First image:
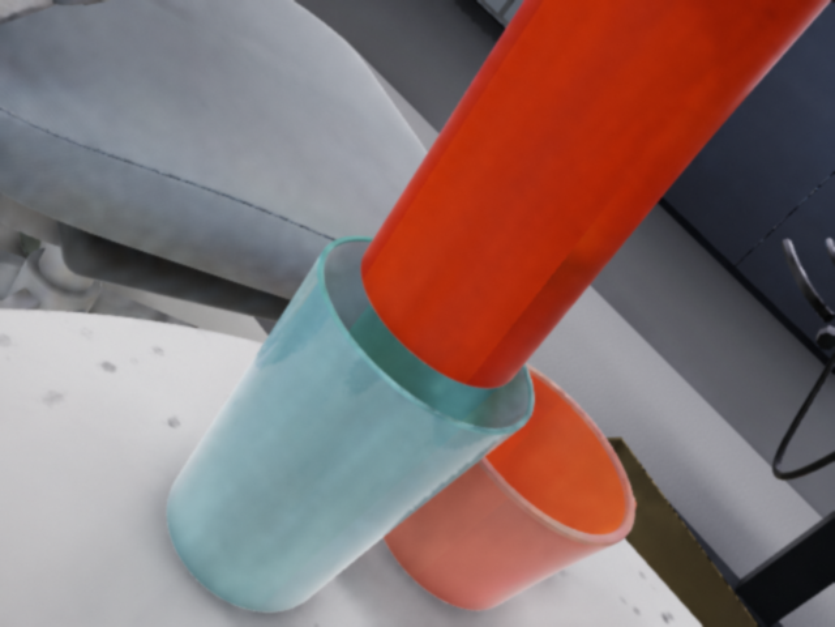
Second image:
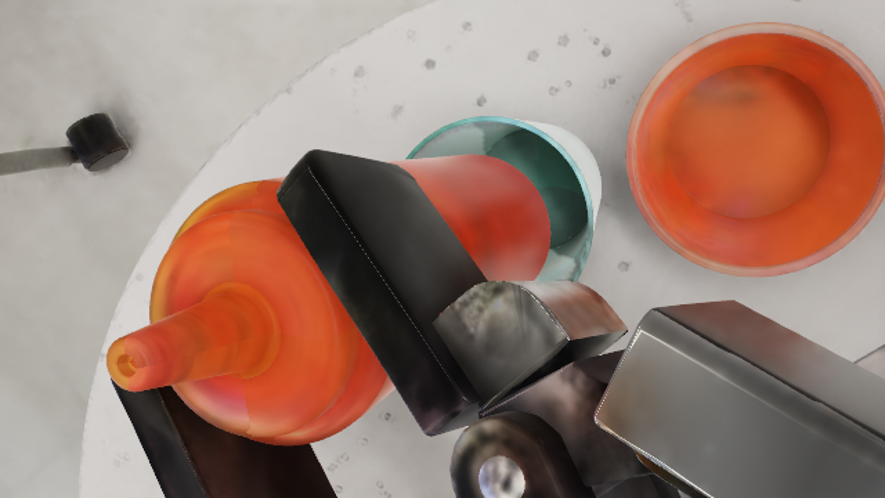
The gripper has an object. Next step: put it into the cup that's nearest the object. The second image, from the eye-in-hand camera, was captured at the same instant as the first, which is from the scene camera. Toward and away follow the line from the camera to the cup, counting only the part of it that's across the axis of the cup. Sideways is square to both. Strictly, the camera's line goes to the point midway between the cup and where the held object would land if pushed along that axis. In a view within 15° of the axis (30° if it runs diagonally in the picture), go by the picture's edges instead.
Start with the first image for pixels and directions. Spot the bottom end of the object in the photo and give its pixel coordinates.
[437, 316]
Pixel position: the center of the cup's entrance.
[432, 327]
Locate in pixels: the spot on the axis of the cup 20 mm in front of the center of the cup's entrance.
[501, 248]
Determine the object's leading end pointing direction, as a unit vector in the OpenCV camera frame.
[-0.58, 0.67, 0.46]
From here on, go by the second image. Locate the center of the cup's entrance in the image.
[485, 224]
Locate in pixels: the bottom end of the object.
[475, 230]
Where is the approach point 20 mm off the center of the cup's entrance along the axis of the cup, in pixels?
[462, 239]
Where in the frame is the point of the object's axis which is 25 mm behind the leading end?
[443, 253]
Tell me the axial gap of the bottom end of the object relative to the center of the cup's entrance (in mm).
3.2
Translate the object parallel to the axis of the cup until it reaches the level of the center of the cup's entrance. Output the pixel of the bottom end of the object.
[479, 228]
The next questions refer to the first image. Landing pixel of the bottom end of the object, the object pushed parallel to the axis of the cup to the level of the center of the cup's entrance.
[426, 328]
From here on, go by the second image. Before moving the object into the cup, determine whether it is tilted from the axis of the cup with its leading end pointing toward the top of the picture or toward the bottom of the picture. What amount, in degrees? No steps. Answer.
1° up
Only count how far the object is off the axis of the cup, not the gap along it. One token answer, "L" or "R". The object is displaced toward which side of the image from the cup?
L
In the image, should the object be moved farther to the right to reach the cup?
Yes
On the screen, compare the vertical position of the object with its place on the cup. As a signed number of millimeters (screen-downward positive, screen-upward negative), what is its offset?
+1.0 mm
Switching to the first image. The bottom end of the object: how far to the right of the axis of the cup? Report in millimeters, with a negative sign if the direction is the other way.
-0.7
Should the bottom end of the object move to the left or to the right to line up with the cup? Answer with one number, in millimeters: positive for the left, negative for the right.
-0.7
